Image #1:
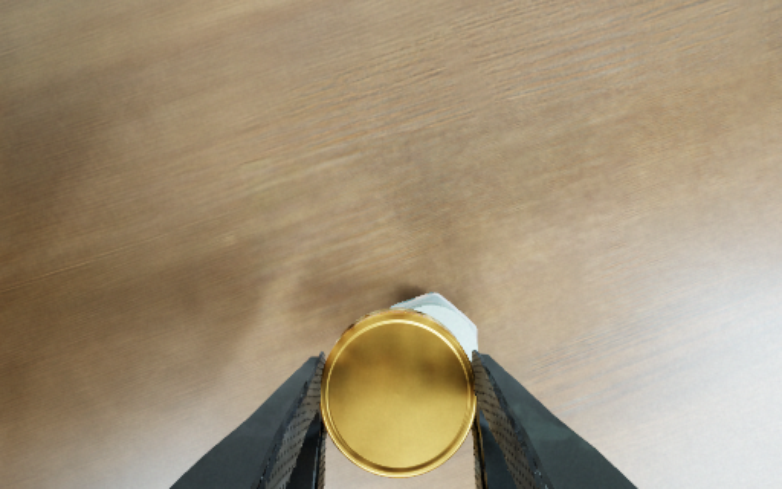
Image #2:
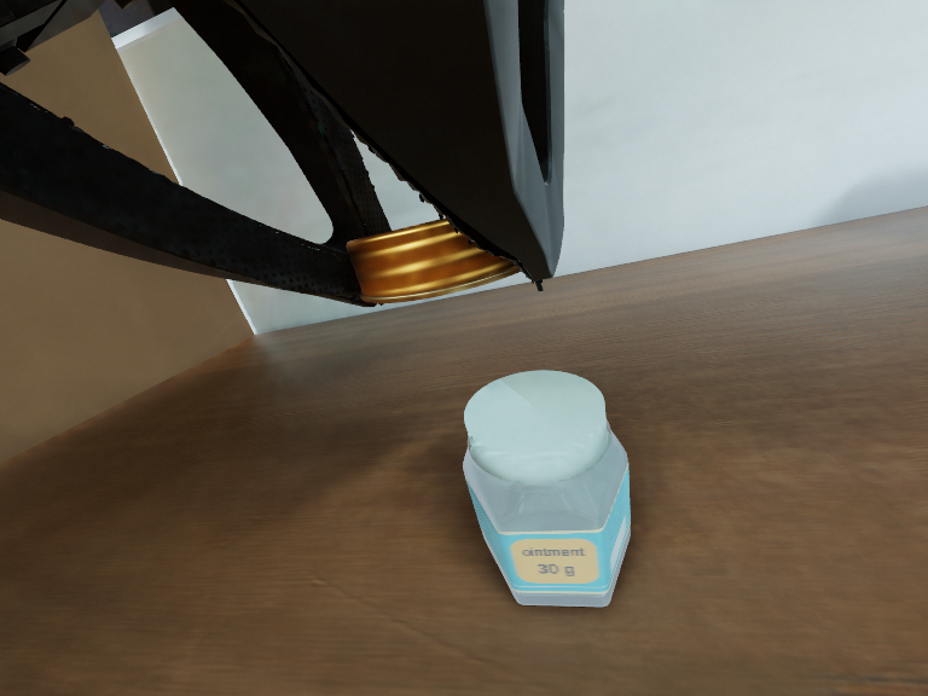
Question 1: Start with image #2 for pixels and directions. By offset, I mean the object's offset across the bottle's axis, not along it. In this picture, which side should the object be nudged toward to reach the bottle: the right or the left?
It should be nudged toward the right.

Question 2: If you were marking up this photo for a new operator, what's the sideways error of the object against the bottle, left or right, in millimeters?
Left, 12.2 mm

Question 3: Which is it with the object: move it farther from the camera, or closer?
Move it closer to the camera, 3.9 mm.
